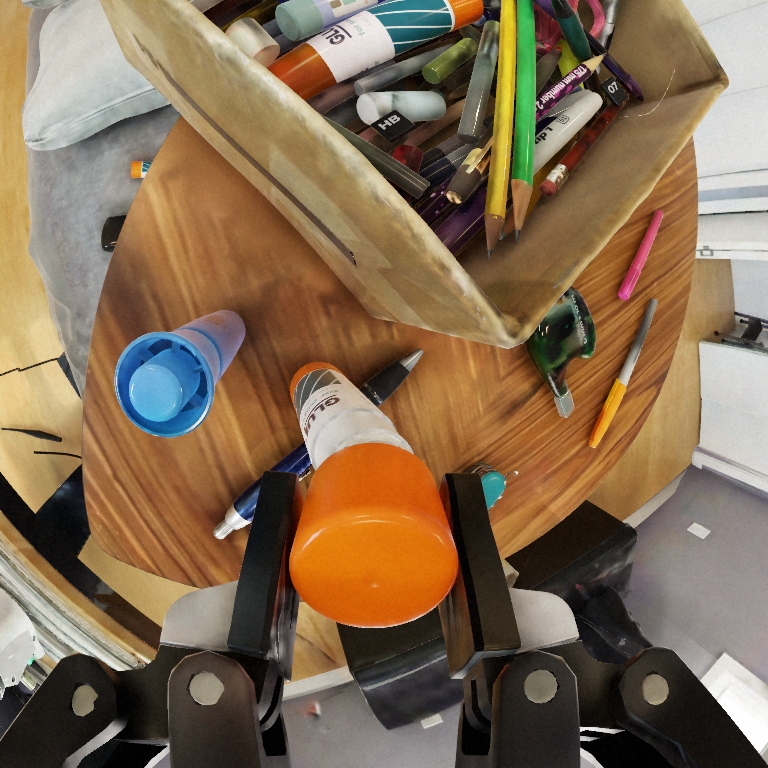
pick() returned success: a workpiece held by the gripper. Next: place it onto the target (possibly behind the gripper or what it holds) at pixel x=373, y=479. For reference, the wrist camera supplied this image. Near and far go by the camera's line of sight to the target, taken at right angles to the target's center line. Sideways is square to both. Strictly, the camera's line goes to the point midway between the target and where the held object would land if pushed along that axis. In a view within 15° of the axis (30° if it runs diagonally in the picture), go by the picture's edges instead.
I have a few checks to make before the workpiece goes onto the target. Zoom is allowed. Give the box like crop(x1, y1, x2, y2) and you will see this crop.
crop(190, 360, 480, 650)
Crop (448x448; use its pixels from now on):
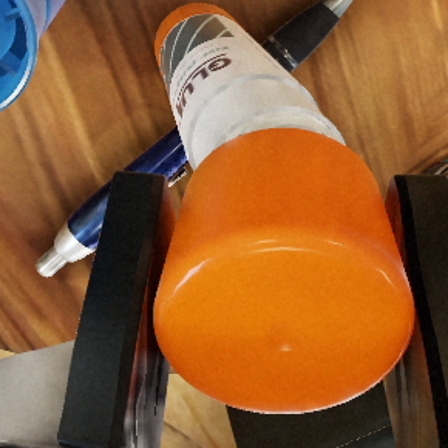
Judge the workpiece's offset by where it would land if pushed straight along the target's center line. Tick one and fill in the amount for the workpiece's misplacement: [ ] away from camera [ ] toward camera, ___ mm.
Toward camera, 3.4 mm
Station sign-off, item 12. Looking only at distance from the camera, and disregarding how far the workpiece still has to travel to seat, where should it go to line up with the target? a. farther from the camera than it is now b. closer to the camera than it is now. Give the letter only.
a
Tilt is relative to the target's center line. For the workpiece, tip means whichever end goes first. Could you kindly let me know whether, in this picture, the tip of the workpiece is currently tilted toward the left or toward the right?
The tip is tilted toward the right.
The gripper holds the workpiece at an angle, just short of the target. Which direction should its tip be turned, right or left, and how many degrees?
Left, 13 degrees
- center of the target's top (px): [283, 184]
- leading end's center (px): [282, 216]
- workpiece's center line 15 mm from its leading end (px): [287, 281]
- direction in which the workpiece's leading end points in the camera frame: [-0.06, -0.24, 0.97]
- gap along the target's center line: 12.7 mm
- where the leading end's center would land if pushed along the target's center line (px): [259, 177]
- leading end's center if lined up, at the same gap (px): [309, 223]
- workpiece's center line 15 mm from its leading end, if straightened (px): [319, 276]
